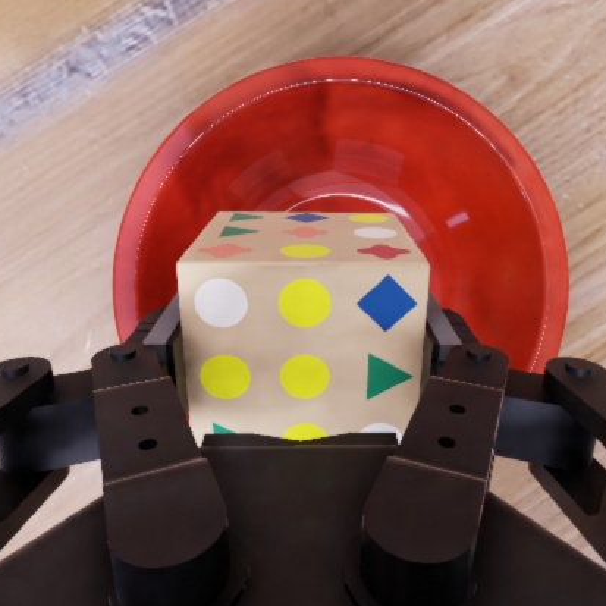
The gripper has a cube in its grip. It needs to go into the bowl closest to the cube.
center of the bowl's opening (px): (344, 290)
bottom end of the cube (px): (306, 294)
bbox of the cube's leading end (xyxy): [217, 210, 394, 369]
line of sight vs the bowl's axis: 4°
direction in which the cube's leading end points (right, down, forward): [-0.04, -0.34, 0.94]

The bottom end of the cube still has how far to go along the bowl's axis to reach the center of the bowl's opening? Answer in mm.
Hard to tell when looking along the axis: about 0 to 20 mm. A look from the side would help.
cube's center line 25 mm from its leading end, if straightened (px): (305, 300)
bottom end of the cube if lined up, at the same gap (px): (345, 292)
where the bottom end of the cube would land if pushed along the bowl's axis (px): (307, 292)

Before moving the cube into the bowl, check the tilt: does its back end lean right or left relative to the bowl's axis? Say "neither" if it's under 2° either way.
neither

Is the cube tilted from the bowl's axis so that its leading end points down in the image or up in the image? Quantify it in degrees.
16° up

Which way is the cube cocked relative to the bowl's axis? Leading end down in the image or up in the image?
up

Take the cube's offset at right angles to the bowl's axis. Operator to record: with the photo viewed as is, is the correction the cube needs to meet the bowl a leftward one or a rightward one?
Rightward
